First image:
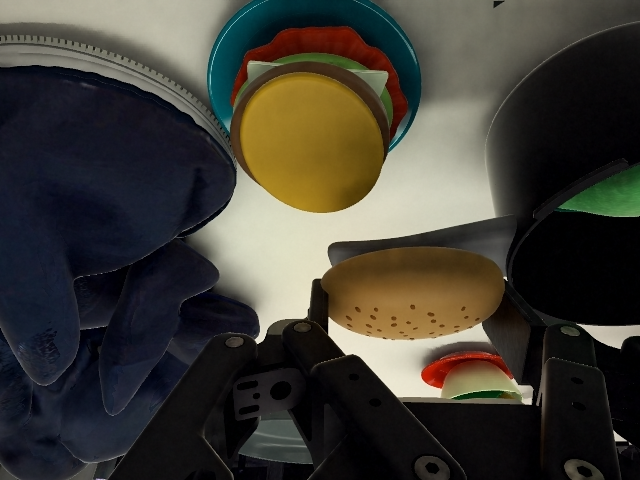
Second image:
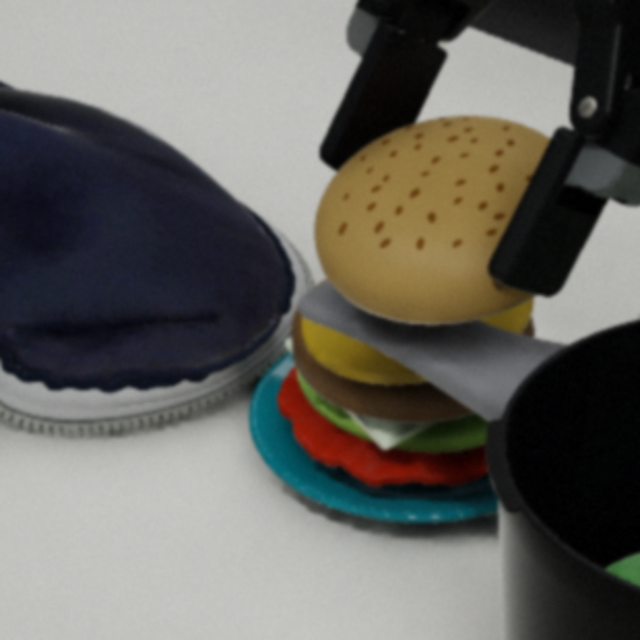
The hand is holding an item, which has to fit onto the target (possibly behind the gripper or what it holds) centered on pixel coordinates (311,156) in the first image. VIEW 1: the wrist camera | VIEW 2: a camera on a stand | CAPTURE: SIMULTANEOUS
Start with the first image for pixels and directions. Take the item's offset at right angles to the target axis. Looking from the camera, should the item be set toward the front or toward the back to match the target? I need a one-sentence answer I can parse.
It should be set toward the front.

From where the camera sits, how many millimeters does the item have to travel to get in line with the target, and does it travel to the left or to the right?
37 mm, to the left

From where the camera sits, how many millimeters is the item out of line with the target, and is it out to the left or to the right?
37 mm, to the right

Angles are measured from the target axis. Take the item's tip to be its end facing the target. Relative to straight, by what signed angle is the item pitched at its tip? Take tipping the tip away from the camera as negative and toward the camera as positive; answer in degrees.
+13°
